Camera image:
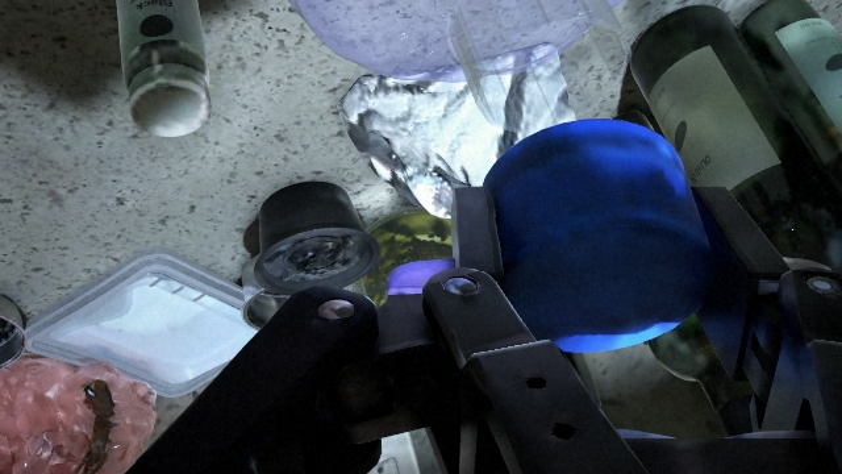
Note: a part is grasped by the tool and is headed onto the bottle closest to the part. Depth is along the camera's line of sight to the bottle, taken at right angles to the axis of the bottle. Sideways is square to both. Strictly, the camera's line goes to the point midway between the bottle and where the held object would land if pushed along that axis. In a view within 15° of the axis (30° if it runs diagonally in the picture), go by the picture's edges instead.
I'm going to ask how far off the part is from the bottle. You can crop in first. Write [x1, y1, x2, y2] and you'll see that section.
[300, 0, 770, 470]
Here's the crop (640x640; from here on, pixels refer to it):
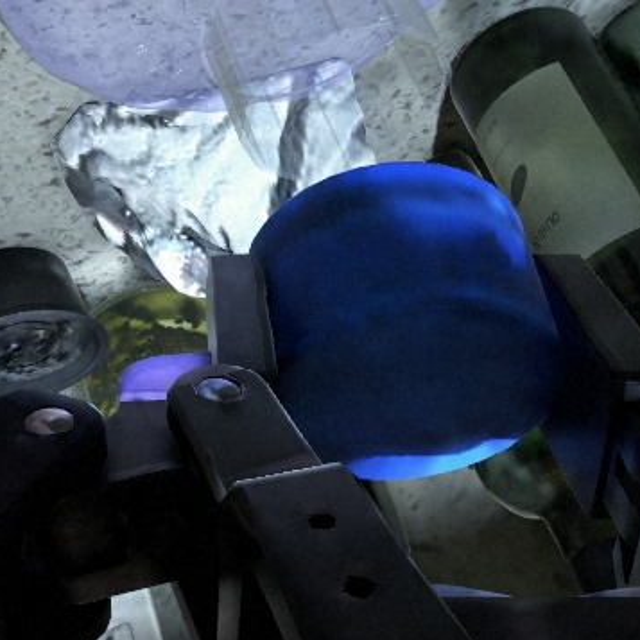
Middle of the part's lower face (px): (380, 259)
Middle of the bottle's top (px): (345, 108)
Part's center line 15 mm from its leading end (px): (396, 337)
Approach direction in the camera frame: [-0.25, -0.82, 0.51]
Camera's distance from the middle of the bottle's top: 18.9 cm
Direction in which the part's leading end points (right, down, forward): [-0.04, -0.78, 0.63]
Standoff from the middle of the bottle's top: 28.8 mm
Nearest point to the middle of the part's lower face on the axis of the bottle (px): (410, 247)
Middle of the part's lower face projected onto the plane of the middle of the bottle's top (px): (318, 120)
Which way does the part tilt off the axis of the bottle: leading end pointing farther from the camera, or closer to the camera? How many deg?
11° farther
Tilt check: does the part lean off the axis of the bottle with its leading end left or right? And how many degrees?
9° right
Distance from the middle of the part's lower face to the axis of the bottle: 4.8 mm
